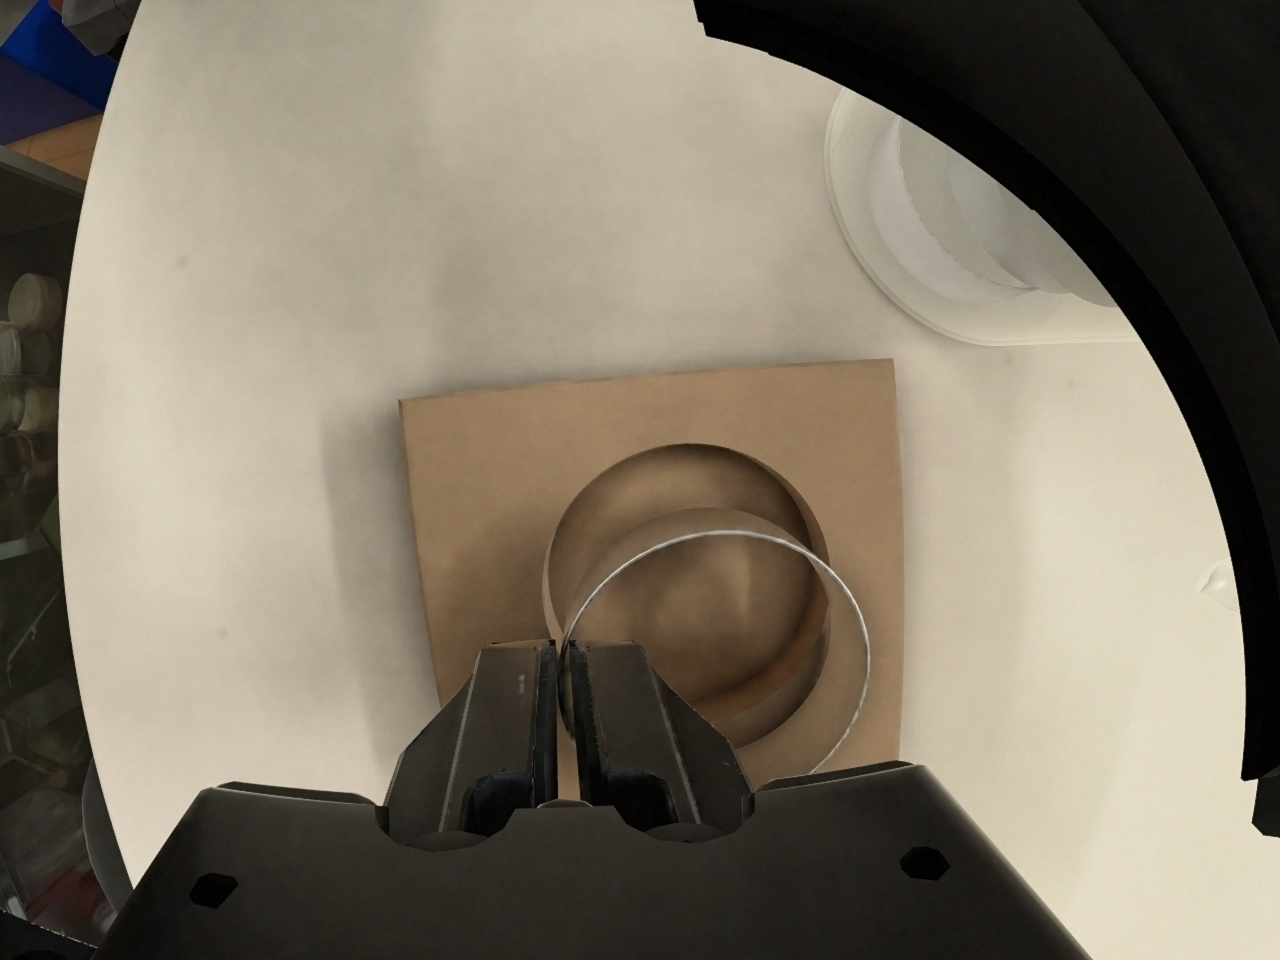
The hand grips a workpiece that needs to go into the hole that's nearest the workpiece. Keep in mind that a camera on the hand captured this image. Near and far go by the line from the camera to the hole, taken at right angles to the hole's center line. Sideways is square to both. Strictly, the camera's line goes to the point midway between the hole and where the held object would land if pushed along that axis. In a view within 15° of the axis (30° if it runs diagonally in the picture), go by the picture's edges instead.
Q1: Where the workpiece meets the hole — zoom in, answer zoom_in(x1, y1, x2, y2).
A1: zoom_in(380, 320, 1020, 960)
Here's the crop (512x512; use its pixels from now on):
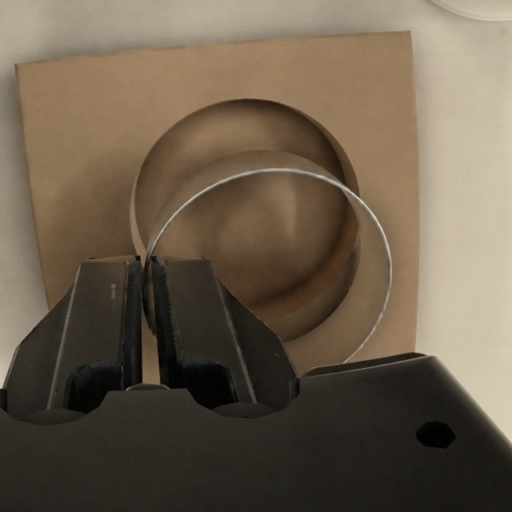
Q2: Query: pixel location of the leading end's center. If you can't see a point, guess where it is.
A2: [258, 258]
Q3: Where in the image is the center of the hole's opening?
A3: [247, 217]
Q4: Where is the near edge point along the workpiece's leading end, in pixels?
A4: [218, 158]
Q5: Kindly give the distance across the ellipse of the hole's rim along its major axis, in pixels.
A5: 232 px
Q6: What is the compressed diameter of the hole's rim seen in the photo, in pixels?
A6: 222 px
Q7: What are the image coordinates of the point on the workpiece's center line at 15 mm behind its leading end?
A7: [269, 287]
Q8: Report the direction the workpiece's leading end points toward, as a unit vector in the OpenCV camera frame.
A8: [-0.05, -0.14, 0.99]
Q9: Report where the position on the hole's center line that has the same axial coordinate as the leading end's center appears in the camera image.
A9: [248, 218]
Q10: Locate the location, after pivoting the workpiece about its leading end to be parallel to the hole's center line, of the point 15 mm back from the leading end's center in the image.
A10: [268, 283]
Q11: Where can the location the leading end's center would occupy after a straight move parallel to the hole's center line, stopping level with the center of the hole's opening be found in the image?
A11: [257, 255]
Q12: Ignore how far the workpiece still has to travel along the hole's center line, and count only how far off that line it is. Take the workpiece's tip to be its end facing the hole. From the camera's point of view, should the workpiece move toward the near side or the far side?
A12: Toward the near side.
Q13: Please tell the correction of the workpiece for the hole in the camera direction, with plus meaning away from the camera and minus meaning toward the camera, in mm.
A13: -9.0 mm
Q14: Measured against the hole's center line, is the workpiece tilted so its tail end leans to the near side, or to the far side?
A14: far side
